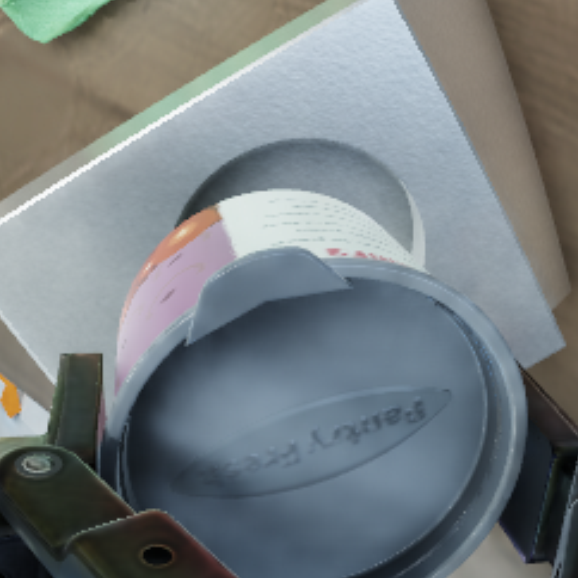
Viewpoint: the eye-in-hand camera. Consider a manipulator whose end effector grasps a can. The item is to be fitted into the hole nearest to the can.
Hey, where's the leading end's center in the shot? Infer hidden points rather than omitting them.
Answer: [271, 336]
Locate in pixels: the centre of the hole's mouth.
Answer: [298, 264]
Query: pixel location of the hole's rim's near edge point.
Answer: [263, 143]
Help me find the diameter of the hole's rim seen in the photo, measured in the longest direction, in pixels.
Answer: 261
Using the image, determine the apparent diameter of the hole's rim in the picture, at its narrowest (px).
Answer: 234
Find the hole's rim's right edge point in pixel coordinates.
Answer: [424, 227]
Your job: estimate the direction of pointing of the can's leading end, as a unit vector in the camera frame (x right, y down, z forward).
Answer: [-0.03, -0.35, 0.94]
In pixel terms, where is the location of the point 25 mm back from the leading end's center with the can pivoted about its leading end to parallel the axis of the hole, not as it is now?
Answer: [287, 403]
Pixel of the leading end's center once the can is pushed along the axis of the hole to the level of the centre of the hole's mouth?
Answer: [249, 245]
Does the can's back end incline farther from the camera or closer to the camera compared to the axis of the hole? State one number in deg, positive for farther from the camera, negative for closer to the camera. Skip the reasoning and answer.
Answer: -4
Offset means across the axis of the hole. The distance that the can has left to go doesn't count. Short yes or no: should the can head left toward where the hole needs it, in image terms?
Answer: No
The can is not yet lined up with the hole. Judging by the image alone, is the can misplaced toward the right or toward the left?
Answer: Toward the left
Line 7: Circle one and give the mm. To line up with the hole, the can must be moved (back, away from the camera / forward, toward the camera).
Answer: Back, away from the camera, 8.7 mm
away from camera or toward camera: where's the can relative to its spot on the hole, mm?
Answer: toward camera, 8.7 mm
